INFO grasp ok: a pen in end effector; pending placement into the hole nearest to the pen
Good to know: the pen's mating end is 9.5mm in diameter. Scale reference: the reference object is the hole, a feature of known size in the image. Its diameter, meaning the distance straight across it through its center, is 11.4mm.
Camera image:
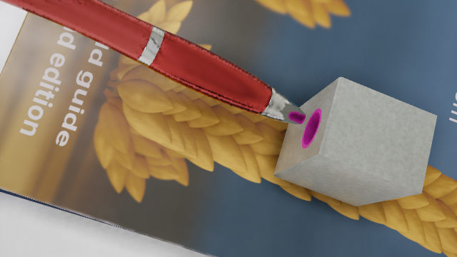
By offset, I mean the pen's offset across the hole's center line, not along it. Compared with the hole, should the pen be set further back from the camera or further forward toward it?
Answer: Further forward
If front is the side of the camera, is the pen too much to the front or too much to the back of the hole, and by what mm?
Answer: Too much to the back, 2.9 mm.
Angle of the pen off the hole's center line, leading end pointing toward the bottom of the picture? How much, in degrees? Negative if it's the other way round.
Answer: 4
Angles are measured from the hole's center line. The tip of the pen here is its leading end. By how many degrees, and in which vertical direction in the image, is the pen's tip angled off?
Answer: 4° down
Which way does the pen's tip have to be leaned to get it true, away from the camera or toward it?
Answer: Toward
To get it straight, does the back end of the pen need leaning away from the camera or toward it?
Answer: Away from the camera
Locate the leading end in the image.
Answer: (302, 119)
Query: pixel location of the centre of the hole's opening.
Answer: (311, 128)
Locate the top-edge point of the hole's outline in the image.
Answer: (318, 111)
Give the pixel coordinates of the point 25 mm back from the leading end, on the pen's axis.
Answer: (237, 87)
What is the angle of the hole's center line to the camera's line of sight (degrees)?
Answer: 74°
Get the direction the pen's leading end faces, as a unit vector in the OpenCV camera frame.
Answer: [0.85, 0.38, 0.35]
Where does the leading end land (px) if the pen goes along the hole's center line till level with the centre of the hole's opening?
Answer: (311, 122)
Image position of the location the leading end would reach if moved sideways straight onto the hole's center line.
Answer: (302, 125)
